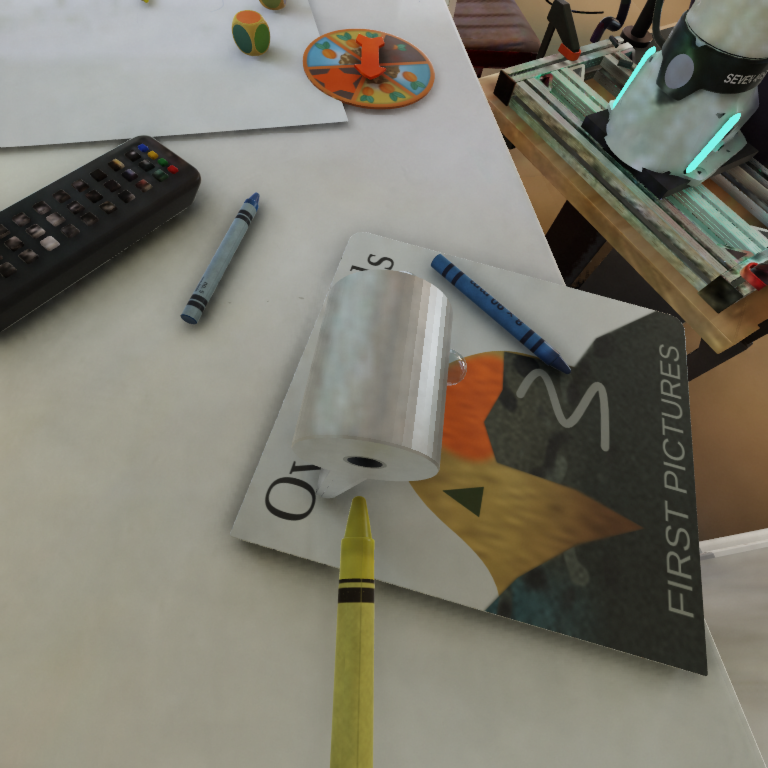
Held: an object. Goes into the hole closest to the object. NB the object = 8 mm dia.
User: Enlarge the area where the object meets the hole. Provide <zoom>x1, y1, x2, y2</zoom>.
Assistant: <zoom>260, 420, 500, 660</zoom>
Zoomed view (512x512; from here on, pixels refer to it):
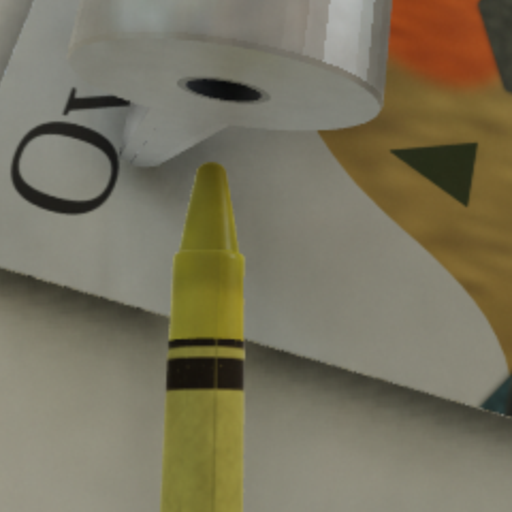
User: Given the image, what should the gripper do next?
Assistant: Swing the object's rear end 8° to the left and 6° further from the camera, pivoting on its leading end. Shift the object 4 mm nearer to the camera. Then push it straight in.
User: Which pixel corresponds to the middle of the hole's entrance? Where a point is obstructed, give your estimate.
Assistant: [223, 90]
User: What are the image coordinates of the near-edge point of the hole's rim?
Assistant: [225, 81]
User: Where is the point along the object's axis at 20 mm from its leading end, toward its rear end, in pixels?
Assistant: [206, 354]
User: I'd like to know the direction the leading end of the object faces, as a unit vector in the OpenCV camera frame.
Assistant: [0.00, -0.86, 0.51]
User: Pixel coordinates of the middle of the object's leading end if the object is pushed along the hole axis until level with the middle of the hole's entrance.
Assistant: [221, 99]
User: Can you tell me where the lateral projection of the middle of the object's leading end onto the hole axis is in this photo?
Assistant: [212, 156]
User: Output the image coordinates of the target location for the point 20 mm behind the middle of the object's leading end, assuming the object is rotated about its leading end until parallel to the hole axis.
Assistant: [179, 352]
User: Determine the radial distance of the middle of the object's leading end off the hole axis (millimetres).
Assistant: 4
